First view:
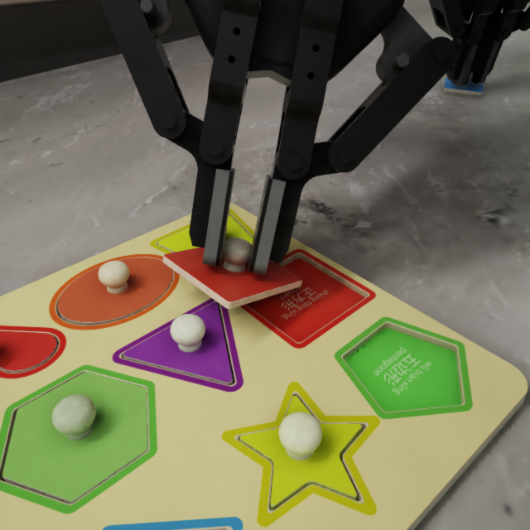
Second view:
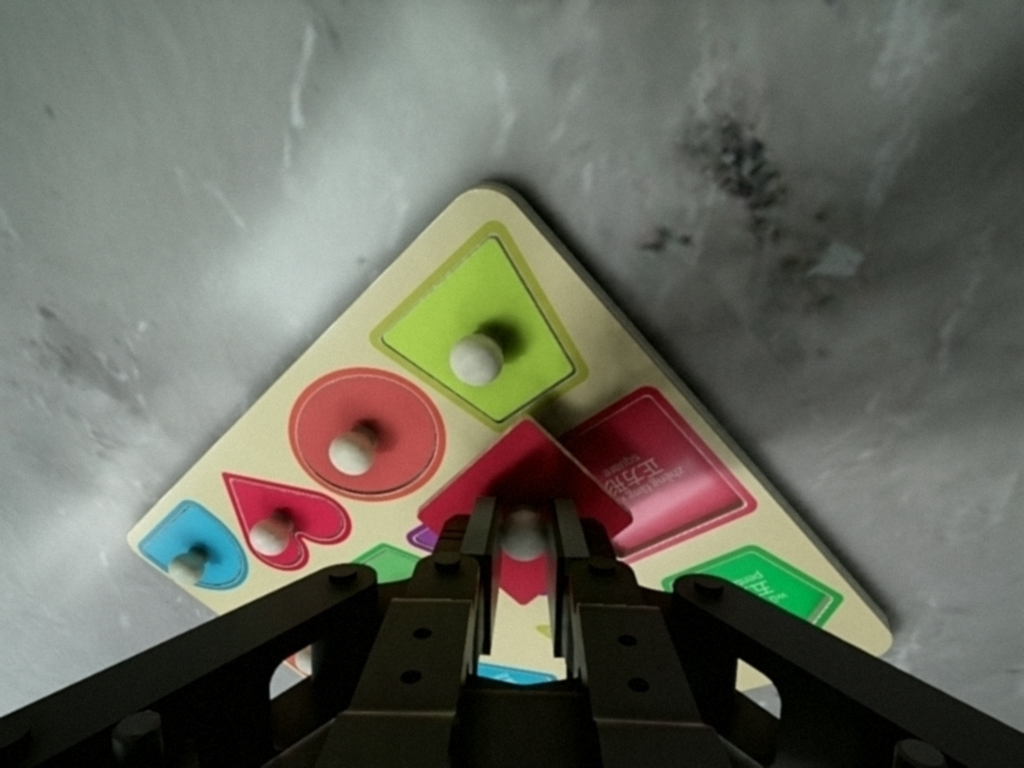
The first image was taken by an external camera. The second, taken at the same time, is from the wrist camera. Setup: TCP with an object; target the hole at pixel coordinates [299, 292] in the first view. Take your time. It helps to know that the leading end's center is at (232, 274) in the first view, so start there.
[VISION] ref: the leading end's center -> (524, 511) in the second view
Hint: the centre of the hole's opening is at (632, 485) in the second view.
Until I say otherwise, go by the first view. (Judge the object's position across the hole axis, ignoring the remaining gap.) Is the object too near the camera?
Yes
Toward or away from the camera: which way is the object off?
Toward the camera
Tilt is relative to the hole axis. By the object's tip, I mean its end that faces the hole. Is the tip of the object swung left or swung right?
It's swung left.
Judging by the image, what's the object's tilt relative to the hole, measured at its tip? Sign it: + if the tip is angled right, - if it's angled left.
-12°
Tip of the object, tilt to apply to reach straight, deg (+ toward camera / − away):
-12°
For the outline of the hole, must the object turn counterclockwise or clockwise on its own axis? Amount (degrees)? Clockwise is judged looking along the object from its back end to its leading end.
Clockwise, 2°
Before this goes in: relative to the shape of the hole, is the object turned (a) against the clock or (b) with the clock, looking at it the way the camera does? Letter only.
a
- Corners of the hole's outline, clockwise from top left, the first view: (228, 291), (299, 252), (370, 294), (298, 344)
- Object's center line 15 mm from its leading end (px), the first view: (238, 241)
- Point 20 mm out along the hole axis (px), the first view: (300, 255)
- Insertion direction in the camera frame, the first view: [0.02, 0.80, 0.60]
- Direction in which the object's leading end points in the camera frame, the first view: [-0.19, 0.89, 0.42]
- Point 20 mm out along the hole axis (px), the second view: (627, 538)
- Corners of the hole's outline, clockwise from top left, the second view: (524, 467), (647, 394), (748, 505), (619, 560)
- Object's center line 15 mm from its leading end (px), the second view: (524, 545)
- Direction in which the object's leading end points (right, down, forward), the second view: [0.03, -0.35, 0.94]
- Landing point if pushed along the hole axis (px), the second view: (534, 480)
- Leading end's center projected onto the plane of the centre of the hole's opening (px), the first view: (234, 297)
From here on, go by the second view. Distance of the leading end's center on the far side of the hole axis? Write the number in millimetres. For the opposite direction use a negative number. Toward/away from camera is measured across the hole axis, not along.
6.2
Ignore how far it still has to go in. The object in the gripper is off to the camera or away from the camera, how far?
Away from the camera, 6.2 mm.
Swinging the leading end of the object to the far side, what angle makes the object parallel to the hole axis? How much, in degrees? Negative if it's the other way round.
-13
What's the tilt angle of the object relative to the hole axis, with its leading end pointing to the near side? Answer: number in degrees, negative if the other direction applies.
-13
